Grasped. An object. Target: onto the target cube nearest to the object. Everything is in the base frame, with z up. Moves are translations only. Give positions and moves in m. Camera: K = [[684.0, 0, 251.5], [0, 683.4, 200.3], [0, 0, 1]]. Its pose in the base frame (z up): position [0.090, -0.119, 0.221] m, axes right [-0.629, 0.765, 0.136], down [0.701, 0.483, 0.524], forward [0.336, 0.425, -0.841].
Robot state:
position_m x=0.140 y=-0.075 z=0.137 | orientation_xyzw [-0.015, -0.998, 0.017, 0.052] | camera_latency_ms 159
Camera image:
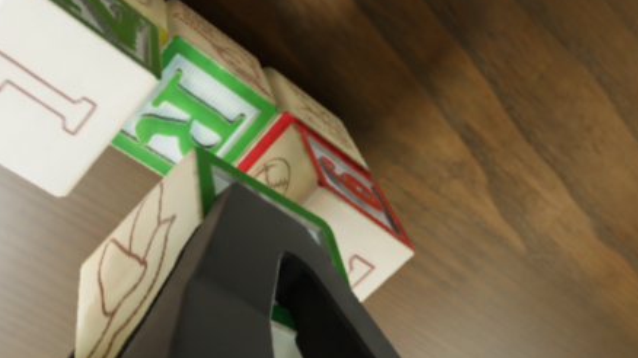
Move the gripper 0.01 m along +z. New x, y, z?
x=0.140 y=-0.075 z=0.147
